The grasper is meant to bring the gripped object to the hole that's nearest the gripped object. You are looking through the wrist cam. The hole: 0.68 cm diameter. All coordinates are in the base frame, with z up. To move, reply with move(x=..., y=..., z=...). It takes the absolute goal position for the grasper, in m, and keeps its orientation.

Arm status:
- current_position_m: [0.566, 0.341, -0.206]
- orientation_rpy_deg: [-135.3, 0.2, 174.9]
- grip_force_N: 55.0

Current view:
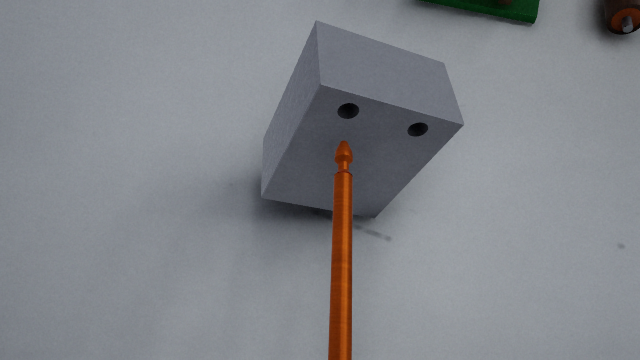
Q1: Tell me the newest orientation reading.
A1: [-135.3, 0.2, 174.9]
